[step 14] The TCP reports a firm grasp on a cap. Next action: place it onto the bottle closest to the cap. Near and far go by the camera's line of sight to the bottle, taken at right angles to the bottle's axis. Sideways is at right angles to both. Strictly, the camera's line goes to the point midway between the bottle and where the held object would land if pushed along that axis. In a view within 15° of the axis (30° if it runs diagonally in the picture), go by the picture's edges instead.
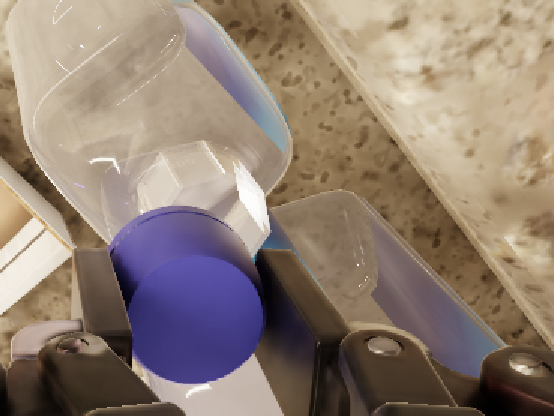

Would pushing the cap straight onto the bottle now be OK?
Not yet. Tilt the cap's tail end 10.1° further from the camera, pivoting on its leading end. Move the cap 11.7 mm to the right and 3.2 mm nearer to the camera. Then push it straight on.
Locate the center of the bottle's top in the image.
(212, 227)
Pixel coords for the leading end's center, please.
(174, 276)
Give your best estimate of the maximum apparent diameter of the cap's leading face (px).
152
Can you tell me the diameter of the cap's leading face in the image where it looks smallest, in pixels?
142
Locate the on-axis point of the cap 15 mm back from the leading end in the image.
(188, 306)
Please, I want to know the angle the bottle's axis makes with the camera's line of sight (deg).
32.0
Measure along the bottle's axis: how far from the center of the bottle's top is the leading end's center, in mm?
5.5 mm
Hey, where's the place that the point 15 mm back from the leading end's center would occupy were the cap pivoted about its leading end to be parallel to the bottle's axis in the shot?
(193, 317)
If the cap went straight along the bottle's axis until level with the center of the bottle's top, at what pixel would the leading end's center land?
(168, 263)
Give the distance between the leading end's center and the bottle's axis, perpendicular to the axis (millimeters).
12.1
